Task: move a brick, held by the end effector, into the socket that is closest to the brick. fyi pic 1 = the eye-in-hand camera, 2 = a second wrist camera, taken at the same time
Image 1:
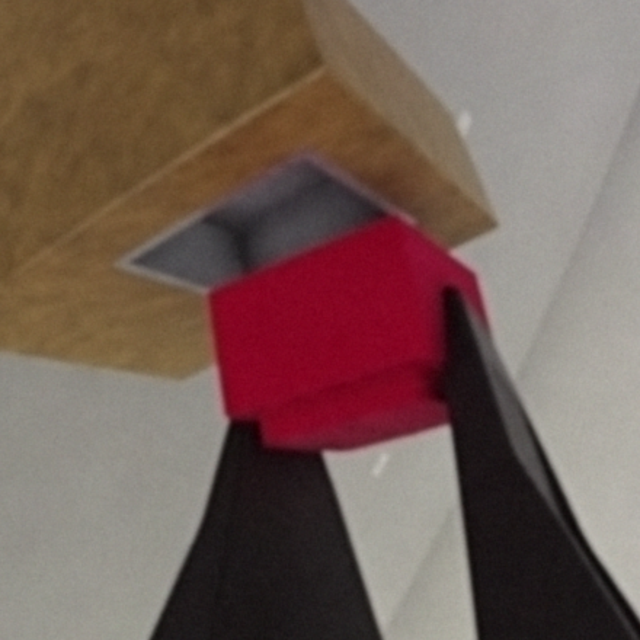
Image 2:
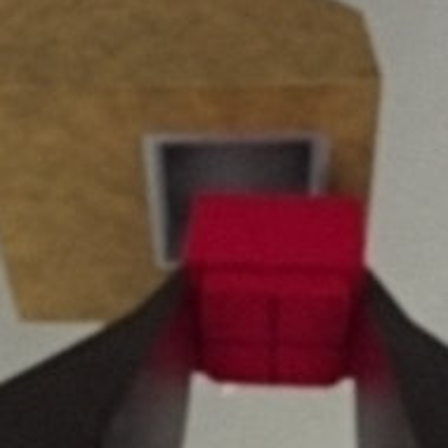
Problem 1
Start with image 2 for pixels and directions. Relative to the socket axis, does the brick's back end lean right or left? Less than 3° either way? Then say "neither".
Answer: Left

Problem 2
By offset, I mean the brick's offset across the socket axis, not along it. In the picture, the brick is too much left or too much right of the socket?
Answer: Too much right

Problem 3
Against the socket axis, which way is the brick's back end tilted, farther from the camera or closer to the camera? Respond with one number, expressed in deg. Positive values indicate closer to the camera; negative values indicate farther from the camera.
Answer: 2

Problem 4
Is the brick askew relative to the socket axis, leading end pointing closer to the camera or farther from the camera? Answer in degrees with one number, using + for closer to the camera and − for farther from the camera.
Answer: -2

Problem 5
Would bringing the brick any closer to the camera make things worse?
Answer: No

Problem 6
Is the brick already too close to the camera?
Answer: No

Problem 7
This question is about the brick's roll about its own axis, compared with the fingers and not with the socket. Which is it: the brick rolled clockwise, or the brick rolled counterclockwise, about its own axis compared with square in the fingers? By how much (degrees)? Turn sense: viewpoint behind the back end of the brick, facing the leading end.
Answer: 0°
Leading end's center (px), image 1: [349, 281]
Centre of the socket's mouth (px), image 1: [272, 241]
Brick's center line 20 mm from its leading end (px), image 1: [375, 405]
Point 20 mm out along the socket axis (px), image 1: [305, 358]
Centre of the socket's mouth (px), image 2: [237, 204]
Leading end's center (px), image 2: [279, 256]
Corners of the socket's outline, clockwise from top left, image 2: [152, 142], [319, 139], [313, 258], [164, 262]
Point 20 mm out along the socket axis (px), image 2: [239, 273]
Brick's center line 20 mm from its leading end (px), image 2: [274, 328]
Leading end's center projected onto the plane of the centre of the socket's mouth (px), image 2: [276, 224]
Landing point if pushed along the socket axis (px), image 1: [333, 228]
